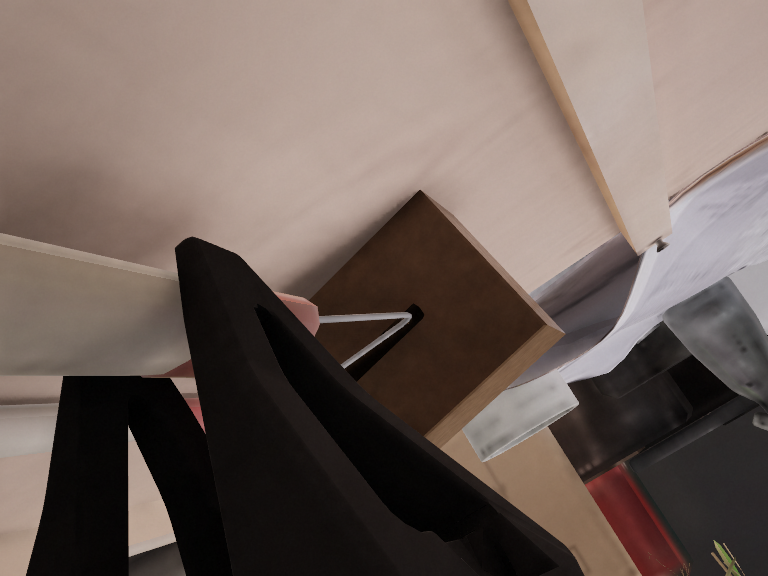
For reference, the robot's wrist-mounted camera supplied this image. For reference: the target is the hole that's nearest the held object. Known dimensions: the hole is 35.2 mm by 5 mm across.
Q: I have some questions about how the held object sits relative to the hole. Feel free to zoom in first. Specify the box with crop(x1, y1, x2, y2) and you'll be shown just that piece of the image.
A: crop(310, 250, 500, 440)
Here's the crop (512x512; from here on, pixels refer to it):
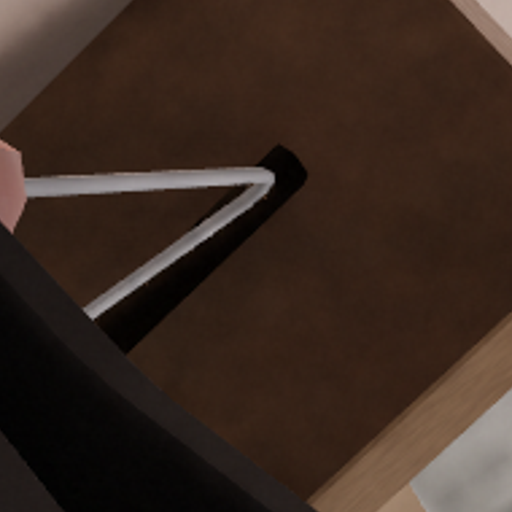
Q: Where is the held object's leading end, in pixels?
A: (160, 264)
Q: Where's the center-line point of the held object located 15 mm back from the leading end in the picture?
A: (100, 258)
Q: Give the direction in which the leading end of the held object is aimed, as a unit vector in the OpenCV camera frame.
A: [0.36, 0.11, 0.93]
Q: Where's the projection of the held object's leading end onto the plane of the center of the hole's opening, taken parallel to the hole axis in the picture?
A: (169, 265)
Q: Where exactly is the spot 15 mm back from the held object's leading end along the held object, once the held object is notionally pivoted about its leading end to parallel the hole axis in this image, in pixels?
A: (102, 256)
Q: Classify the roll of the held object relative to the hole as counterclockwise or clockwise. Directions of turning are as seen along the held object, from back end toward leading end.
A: Clockwise
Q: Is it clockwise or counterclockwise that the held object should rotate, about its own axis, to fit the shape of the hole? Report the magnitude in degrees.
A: 9° counterclockwise
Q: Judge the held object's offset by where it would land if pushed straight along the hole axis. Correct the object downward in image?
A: Yes
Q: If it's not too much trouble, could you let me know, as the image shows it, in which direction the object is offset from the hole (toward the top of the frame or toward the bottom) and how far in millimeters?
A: Toward the top of the frame, 1.0 mm
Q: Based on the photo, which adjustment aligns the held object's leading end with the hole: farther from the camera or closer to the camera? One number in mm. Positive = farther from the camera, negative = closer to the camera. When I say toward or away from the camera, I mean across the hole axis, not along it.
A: -0.7
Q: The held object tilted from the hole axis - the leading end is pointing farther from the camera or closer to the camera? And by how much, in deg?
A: 1° closer
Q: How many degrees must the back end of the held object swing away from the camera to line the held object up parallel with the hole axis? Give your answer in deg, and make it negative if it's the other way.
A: -1
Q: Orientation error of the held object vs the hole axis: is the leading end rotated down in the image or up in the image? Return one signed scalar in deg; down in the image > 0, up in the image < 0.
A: -1
